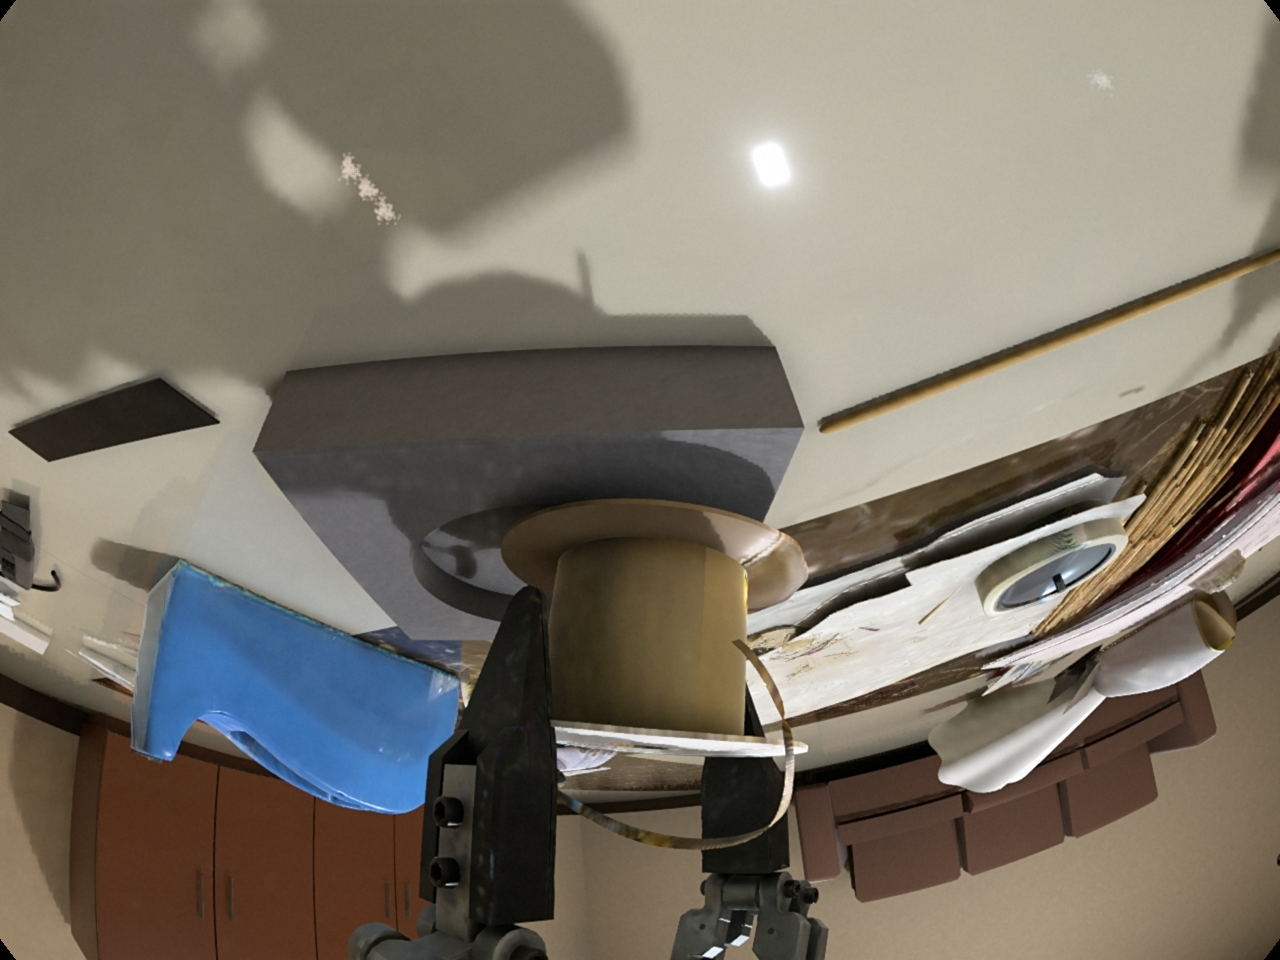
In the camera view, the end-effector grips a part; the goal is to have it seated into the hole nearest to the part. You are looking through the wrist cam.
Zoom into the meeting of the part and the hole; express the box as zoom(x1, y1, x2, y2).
zoom(180, 190, 950, 960)
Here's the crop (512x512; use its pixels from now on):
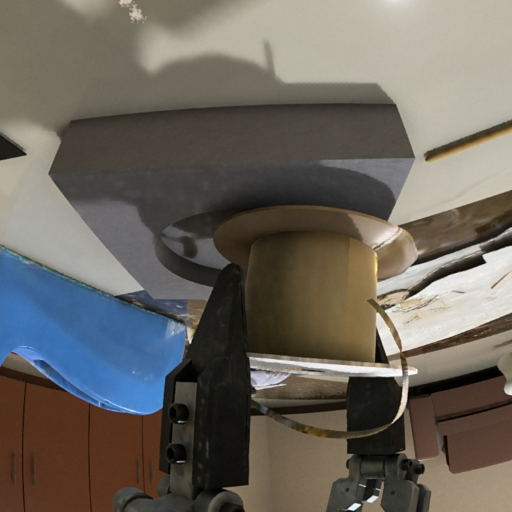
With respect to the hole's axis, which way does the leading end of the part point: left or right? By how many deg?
right, 10 deg
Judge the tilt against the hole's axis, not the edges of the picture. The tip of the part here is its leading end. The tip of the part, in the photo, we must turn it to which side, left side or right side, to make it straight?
left
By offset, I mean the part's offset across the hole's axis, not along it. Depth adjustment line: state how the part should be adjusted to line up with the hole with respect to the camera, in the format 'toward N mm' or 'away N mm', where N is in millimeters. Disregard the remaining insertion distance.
away 18.4 mm
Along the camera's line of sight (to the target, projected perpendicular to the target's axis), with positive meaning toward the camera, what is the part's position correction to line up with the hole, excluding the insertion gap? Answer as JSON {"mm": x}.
{"mm": -18.4}
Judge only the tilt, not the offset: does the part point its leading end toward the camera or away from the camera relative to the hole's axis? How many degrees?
toward, 4 deg
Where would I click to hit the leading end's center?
x=315, y=255
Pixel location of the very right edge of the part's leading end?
x=414, y=262
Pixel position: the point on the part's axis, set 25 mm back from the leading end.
x=310, y=320
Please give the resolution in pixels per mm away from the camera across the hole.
1.0
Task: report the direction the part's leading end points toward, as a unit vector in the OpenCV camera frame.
[0.09, -0.85, 0.51]
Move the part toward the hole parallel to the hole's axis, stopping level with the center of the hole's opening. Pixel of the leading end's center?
x=313, y=235
